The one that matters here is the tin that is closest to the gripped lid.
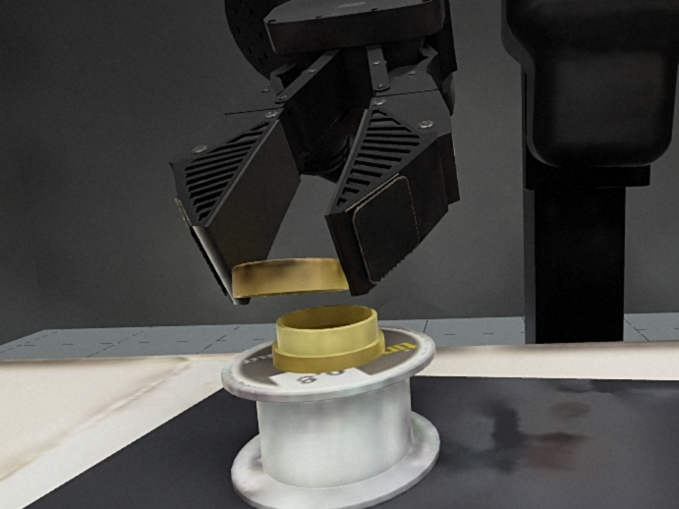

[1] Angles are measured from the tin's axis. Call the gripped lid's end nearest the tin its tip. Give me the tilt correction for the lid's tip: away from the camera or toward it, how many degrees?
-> Away from the camera, 12.9°
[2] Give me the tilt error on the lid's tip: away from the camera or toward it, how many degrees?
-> Toward the camera, 12.9°
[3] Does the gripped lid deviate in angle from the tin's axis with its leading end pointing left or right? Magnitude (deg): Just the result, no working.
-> Left, 1.1 degrees
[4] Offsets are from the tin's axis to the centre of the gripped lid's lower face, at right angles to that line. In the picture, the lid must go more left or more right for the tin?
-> More right
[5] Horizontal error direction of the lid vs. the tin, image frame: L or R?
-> L
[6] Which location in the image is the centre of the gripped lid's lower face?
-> [293, 293]
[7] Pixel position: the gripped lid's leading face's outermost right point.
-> [349, 289]
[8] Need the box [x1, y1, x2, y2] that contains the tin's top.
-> [276, 304, 376, 330]
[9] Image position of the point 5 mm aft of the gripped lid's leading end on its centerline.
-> [292, 274]
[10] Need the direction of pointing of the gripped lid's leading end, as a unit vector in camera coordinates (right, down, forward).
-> [0.08, 0.99, -0.07]
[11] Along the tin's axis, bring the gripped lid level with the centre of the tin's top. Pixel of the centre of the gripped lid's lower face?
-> [295, 318]
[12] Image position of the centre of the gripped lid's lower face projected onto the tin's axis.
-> [325, 290]
